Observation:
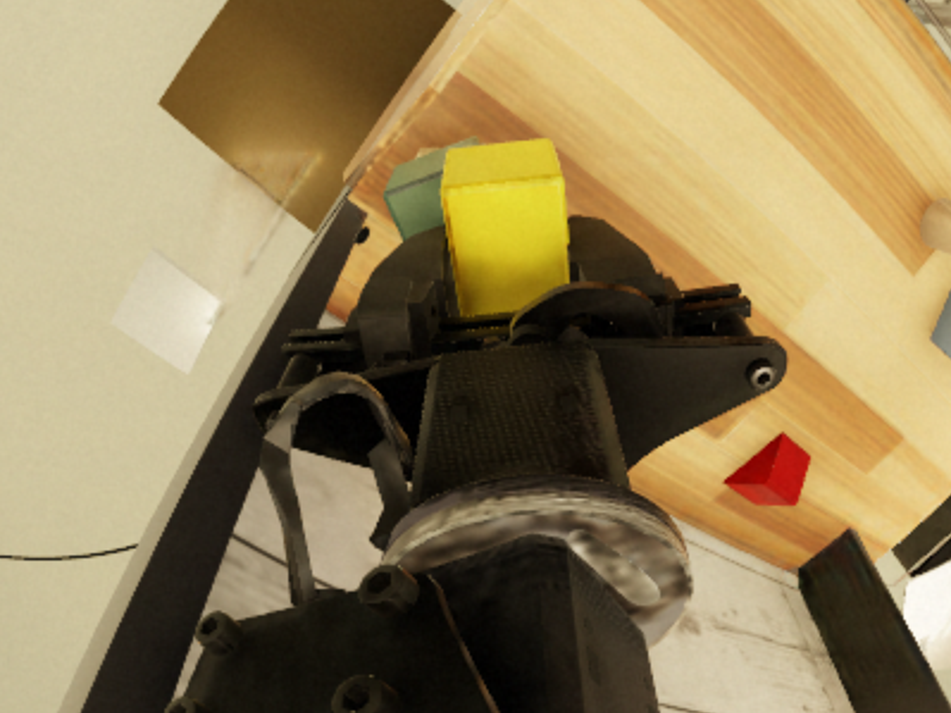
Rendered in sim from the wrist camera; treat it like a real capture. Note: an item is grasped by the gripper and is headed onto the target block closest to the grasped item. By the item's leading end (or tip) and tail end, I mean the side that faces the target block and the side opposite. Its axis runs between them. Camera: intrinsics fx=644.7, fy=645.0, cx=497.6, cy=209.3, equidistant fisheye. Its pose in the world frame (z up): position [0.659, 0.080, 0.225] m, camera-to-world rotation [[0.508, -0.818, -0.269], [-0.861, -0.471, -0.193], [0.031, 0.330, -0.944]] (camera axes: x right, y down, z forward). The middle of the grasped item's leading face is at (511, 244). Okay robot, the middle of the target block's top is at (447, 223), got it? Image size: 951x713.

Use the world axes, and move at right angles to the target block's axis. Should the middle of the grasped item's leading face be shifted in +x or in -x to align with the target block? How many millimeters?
4.4 mm -x
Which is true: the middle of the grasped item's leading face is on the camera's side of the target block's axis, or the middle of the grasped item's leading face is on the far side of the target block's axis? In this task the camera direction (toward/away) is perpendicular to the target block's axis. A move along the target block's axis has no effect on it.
far side
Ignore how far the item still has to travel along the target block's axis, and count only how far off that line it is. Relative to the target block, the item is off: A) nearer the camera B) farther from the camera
B
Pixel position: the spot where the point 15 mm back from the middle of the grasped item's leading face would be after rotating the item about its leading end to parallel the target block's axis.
(514, 266)
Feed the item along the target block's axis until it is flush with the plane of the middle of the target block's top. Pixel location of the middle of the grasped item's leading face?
(510, 240)
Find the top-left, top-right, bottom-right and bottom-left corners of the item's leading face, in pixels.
(445, 147), (552, 135), (568, 328), (475, 338)
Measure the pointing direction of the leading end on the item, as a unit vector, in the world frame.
[0.07, 0.02, -1.00]
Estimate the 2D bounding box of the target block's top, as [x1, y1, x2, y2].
[379, 157, 513, 284]
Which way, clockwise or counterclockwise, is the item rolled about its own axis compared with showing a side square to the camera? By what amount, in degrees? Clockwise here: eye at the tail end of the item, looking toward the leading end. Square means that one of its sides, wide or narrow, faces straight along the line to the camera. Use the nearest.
3° counterclockwise
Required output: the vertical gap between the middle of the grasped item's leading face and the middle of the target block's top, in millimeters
3.0
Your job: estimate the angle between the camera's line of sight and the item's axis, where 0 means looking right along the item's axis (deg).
27
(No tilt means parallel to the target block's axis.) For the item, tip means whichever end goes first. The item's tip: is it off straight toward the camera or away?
Toward, by 4°.
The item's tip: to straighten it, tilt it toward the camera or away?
Away, by 4°.
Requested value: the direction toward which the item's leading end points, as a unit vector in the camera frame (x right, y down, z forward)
[-0.01, -0.40, 0.92]
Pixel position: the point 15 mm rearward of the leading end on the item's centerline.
(513, 270)
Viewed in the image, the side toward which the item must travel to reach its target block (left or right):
Left
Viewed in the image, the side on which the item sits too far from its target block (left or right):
Right
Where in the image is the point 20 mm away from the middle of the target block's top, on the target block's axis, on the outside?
(444, 251)
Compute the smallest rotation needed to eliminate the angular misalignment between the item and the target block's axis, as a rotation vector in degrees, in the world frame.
[-1, 4, 0]
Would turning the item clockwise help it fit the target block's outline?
No.
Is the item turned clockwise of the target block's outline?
Yes.
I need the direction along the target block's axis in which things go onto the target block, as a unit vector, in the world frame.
[0.00, 0.00, -1.00]
